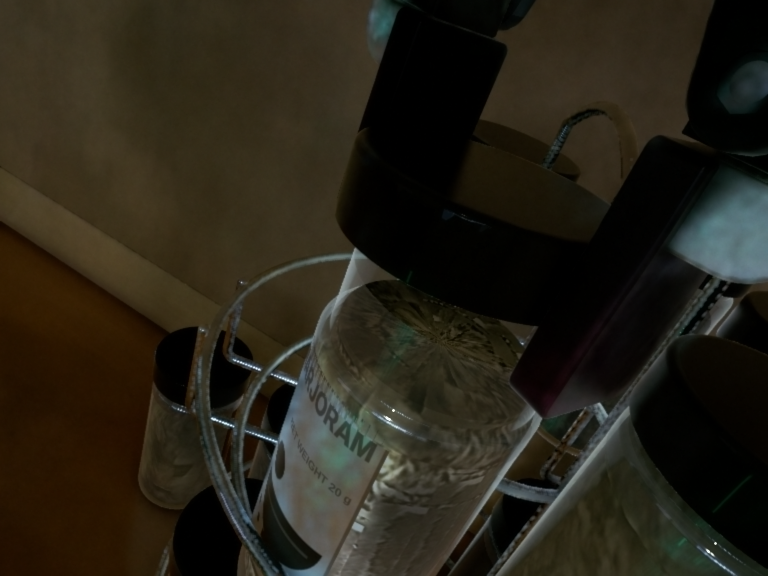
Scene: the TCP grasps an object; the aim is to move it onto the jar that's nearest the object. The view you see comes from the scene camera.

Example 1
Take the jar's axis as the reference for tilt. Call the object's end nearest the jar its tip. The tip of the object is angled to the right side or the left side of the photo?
It is angled to the right side.

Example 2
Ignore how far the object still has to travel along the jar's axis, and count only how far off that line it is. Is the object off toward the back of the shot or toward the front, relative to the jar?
Toward the back

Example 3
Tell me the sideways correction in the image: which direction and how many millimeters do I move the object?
Right, 2.8 mm

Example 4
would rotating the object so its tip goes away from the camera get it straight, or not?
yes
